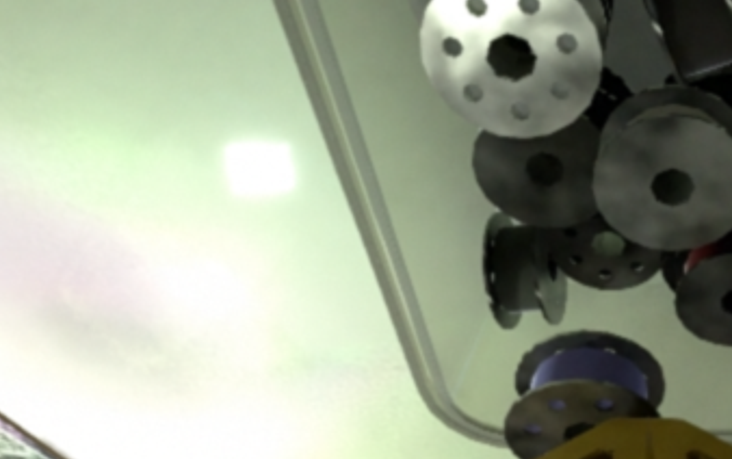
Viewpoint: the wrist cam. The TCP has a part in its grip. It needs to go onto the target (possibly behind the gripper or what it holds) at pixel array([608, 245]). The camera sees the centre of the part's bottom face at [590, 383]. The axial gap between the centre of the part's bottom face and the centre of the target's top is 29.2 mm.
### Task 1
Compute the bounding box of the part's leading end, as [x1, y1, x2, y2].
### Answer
[515, 330, 665, 430]
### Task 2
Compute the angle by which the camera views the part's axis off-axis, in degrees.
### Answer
49.8°
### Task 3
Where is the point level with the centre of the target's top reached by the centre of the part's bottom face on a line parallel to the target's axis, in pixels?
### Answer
[606, 252]
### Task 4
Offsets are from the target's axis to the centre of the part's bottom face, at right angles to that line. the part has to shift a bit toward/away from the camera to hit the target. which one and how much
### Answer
toward, 1.6 mm
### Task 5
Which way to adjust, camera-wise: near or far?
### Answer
Near.
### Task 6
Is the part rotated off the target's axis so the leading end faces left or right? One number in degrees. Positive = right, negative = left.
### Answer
-0.8
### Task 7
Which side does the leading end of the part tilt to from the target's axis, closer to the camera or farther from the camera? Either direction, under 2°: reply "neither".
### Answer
neither
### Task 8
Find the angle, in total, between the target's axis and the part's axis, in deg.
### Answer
0.8°
